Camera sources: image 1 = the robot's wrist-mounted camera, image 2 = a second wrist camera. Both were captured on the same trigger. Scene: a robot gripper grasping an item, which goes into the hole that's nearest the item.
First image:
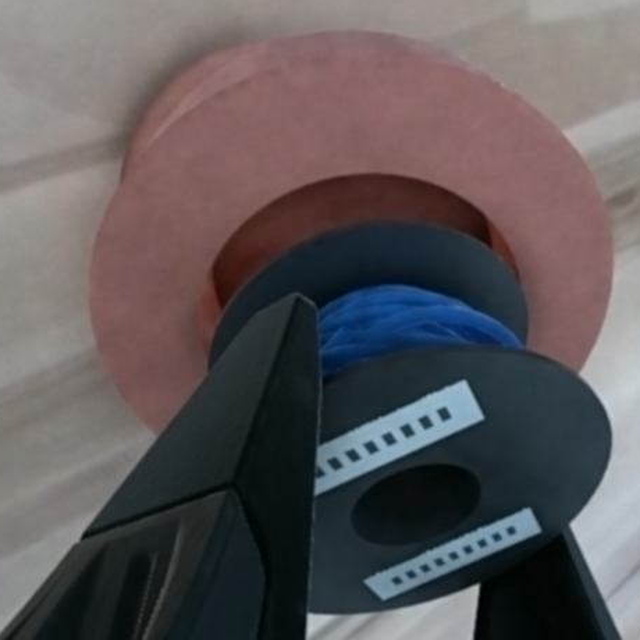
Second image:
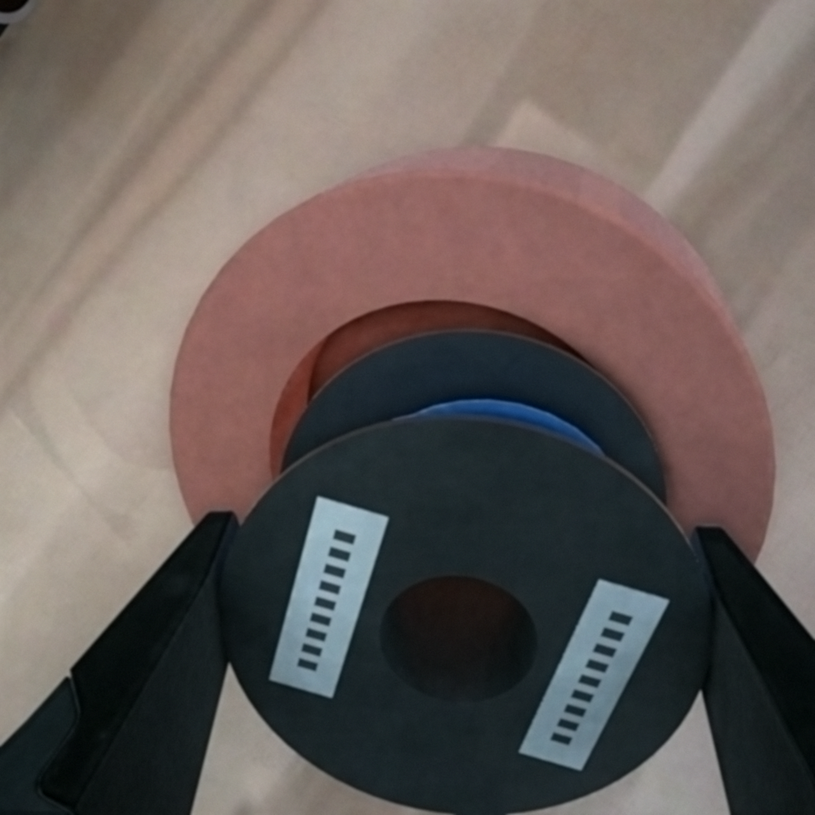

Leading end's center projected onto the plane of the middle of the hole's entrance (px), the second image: (472, 496)
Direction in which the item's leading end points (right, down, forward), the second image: [0.11, -0.41, 0.91]
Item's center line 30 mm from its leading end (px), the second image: (459, 612)
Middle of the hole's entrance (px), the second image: (447, 482)
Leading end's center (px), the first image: (374, 358)
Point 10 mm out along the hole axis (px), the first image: (371, 353)

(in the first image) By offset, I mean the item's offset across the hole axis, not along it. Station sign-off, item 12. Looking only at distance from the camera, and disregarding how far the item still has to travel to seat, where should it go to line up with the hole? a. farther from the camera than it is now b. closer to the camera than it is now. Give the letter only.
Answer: b

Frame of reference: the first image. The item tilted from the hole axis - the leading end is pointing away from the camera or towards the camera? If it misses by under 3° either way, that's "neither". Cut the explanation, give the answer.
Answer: Towards
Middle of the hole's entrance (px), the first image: (366, 325)
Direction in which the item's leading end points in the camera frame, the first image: [-0.21, -0.55, 0.81]
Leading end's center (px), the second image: (467, 510)
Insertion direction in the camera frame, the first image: [-0.13, -0.48, 0.87]
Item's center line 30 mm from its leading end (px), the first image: (407, 474)
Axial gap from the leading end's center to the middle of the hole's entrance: 0.53 cm

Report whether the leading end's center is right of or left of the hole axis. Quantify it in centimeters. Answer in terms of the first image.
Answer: Right, 0.06 cm
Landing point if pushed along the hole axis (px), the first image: (372, 344)
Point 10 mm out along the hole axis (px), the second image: (436, 509)

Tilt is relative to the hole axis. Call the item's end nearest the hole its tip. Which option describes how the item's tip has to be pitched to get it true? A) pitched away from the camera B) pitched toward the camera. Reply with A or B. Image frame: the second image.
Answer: B

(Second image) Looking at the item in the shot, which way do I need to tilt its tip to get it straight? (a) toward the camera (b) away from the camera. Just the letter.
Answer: a
